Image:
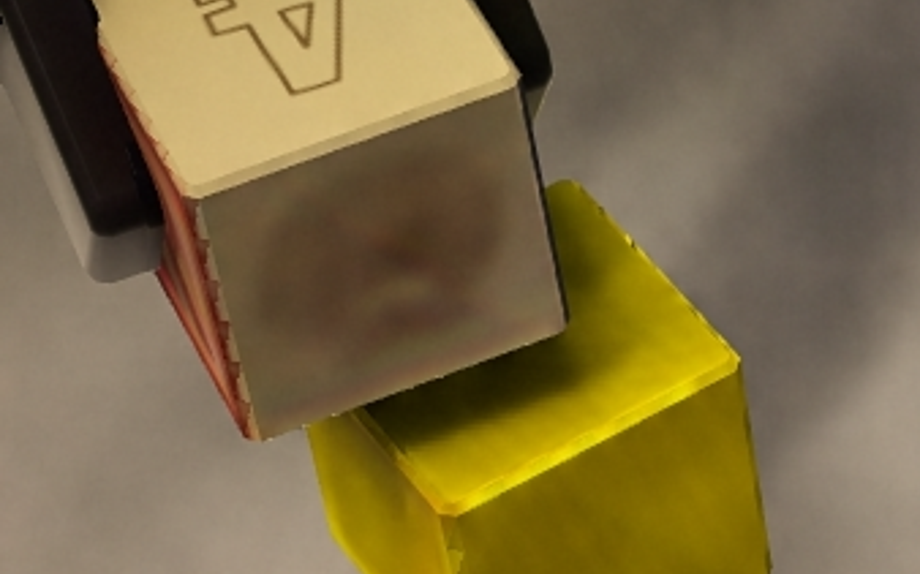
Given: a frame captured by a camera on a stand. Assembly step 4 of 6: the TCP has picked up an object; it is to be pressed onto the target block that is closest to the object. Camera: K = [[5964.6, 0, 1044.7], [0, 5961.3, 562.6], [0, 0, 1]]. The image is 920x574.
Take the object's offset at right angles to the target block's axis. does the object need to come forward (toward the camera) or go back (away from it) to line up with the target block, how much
forward, 3.6 mm
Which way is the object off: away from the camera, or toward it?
away
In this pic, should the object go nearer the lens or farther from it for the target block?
Nearer
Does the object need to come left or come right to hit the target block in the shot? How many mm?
Right, 12.1 mm
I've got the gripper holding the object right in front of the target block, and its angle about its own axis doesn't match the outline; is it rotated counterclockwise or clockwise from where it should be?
It's rotated 9° clockwise from where it should be.
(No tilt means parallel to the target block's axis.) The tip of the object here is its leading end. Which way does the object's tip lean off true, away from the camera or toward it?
Toward
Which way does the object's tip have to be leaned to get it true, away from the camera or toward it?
Away
